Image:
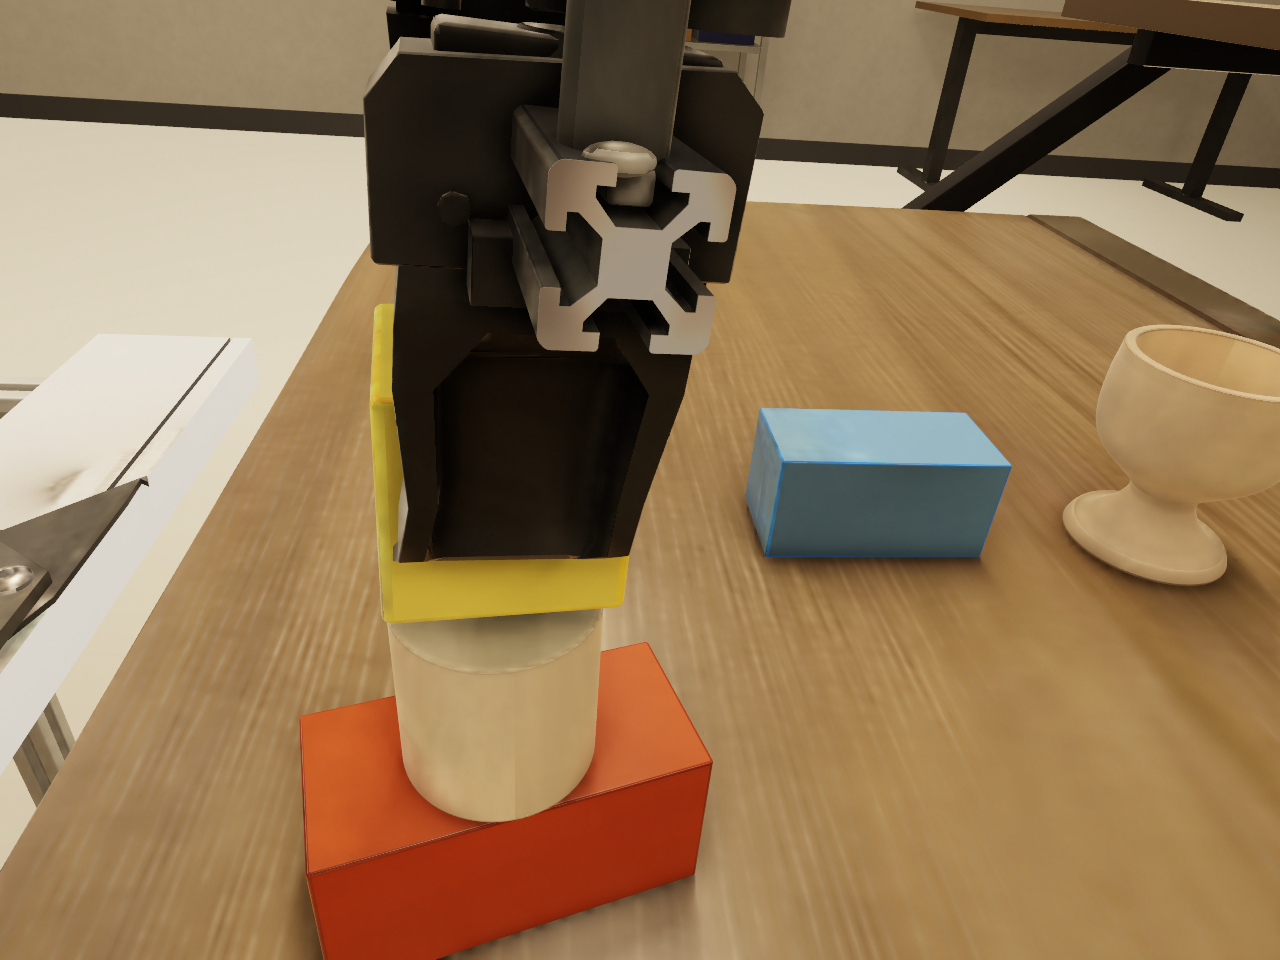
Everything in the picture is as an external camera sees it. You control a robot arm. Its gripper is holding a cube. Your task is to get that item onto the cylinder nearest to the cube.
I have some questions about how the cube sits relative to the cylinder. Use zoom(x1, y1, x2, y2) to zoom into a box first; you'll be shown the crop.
zoom(270, 350, 720, 800)
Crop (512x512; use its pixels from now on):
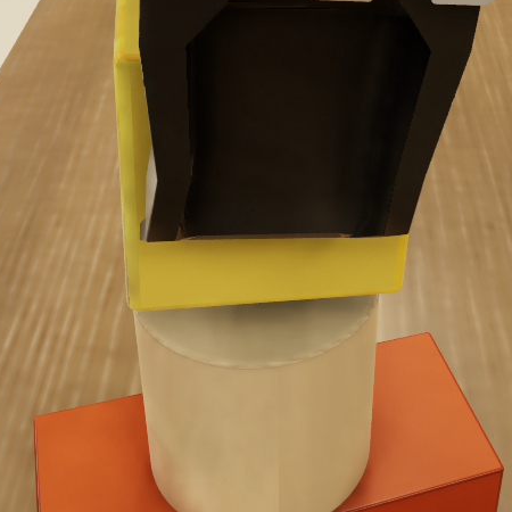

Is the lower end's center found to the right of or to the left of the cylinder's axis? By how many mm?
Right, 0.1 mm

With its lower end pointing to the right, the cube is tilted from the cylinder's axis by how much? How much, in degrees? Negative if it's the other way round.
-2

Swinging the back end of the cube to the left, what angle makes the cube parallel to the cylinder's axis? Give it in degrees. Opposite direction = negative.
2

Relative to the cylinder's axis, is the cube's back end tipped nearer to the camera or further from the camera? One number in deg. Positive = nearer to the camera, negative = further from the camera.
-1

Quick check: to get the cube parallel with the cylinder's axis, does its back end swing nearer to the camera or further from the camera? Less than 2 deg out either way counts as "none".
none

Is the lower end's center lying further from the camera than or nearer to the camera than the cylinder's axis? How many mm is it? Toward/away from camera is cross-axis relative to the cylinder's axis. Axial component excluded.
Further, 0.7 mm

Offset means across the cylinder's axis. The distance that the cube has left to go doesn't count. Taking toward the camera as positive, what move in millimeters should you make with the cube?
0.7 mm

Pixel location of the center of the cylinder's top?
(257, 277)

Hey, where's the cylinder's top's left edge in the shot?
(130, 283)

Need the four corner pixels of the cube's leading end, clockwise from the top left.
(130, 163), (356, 155), (404, 295), (127, 315)

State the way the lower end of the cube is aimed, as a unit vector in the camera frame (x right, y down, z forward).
[-0.11, 0.86, 0.51]

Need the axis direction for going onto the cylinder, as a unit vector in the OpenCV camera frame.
[-0.07, 0.84, 0.53]

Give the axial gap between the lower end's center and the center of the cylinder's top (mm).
7.5 mm

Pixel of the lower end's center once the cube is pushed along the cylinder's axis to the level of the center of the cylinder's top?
(258, 274)
